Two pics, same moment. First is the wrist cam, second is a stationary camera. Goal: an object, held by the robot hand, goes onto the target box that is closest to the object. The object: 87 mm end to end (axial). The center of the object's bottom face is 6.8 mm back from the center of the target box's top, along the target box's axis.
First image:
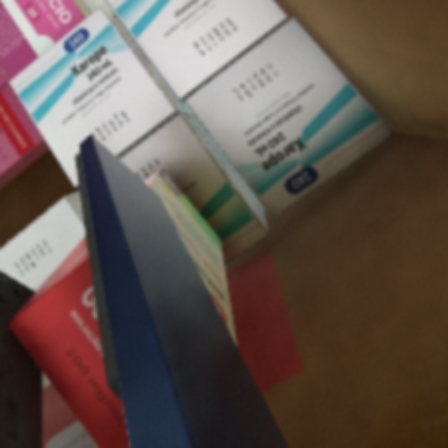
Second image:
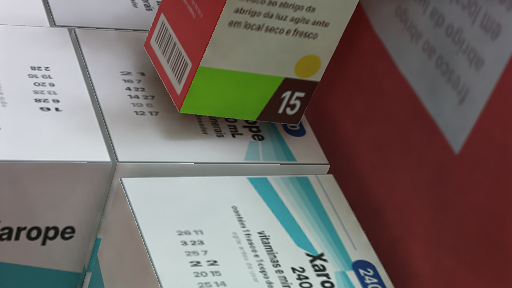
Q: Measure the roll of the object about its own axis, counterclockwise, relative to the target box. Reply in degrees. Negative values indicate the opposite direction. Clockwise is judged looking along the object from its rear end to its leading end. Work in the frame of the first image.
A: 3
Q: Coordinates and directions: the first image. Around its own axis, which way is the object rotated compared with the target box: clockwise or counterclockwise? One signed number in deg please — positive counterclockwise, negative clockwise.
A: 3
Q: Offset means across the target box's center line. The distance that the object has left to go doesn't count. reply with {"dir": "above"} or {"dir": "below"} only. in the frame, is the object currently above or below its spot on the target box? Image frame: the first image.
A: {"dir": "below"}
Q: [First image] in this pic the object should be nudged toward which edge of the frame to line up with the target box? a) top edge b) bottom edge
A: a
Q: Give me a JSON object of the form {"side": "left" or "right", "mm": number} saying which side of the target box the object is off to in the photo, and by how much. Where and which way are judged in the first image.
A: {"side": "left", "mm": 1.4}
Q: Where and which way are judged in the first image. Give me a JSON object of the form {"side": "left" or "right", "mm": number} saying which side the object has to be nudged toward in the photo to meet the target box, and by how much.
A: {"side": "right", "mm": 1.4}
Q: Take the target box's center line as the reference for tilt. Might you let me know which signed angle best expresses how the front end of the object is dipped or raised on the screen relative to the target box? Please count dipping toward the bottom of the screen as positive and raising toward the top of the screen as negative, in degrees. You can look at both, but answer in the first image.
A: -4°
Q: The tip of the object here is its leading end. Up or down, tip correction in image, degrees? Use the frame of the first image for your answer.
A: Down 4°
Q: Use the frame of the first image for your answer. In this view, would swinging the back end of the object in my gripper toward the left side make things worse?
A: No
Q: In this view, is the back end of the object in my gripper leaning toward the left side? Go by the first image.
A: No
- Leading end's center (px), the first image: (161, 226)
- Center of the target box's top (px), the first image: (167, 211)
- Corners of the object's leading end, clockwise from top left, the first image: (103, 214), (161, 167), (220, 239), (160, 287)
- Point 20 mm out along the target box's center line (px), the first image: (157, 220)
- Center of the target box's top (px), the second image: (199, 94)
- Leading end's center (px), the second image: (220, 86)
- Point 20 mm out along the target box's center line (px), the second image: (216, 39)
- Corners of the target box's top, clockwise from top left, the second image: (71, 26), (267, 37), (332, 165), (116, 163)
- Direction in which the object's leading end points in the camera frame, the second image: [-0.37, 0.79, 0.49]
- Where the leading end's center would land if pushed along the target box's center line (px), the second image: (214, 104)
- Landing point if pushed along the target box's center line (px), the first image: (164, 223)
